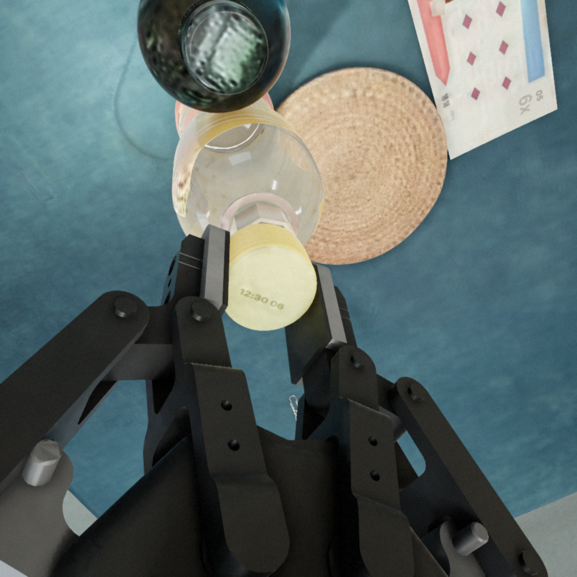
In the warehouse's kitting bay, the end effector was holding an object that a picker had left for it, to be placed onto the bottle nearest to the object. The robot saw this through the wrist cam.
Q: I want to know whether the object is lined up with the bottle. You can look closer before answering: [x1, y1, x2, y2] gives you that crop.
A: [200, 150, 390, 340]
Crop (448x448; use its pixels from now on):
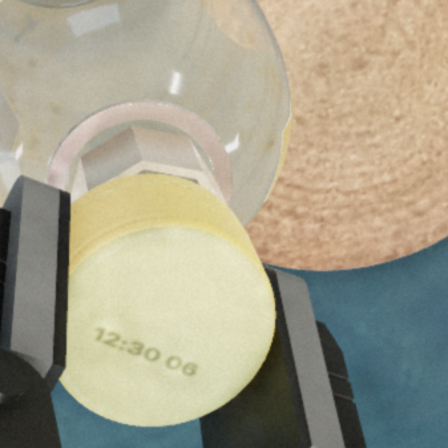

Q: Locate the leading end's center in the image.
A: [144, 274]

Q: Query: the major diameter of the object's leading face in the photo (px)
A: 216 px

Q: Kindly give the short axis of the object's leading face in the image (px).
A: 192 px

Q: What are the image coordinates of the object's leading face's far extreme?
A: [172, 362]

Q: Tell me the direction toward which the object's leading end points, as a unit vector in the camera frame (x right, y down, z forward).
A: [-0.19, -0.47, 0.86]

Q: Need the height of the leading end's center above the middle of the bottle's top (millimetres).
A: 22 mm

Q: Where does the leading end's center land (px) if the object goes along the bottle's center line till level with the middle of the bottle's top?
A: [124, 204]

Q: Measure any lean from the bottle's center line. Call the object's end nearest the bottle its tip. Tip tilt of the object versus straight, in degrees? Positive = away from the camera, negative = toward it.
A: +2°

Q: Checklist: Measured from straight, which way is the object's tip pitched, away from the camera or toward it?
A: The tip is pitched 2° away from the camera.

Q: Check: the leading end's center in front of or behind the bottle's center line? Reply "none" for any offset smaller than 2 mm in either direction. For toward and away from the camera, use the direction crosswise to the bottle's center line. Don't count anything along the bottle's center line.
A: in front
